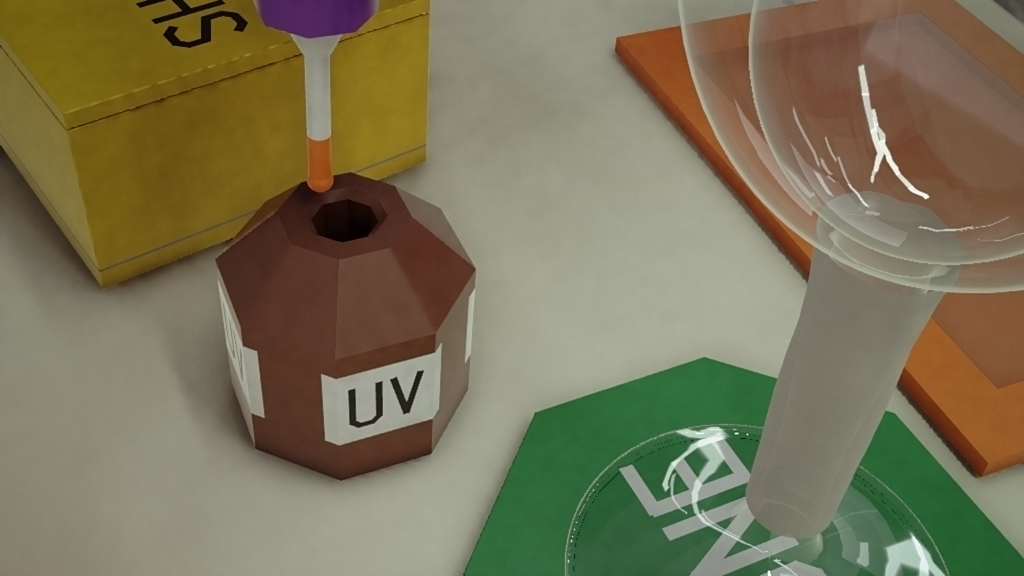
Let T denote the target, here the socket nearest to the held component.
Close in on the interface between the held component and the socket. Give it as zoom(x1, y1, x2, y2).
zoom(190, 0, 460, 270)
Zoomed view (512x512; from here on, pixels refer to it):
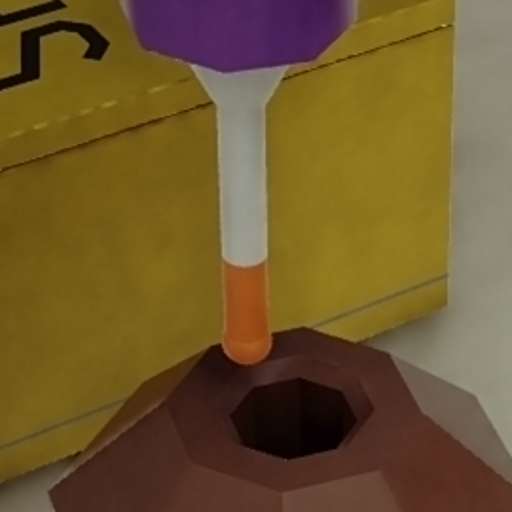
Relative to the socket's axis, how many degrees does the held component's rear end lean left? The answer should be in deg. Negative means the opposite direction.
-1
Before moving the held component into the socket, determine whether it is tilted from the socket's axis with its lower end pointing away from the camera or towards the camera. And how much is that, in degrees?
Towards, 1 deg
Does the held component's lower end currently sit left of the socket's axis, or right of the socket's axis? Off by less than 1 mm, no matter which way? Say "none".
Left
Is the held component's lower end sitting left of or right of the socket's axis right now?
Left
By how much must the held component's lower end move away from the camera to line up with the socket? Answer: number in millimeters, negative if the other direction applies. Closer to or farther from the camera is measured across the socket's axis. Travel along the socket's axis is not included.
-3.6
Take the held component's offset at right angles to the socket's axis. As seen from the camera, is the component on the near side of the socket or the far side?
far
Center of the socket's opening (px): [293, 406]
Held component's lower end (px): [247, 359]
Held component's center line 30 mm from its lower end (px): [240, 77]
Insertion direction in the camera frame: [-0.07, 0.72, 0.69]
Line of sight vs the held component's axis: 52 deg
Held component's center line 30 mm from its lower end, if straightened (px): [232, 81]
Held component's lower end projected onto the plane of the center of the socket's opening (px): [248, 383]
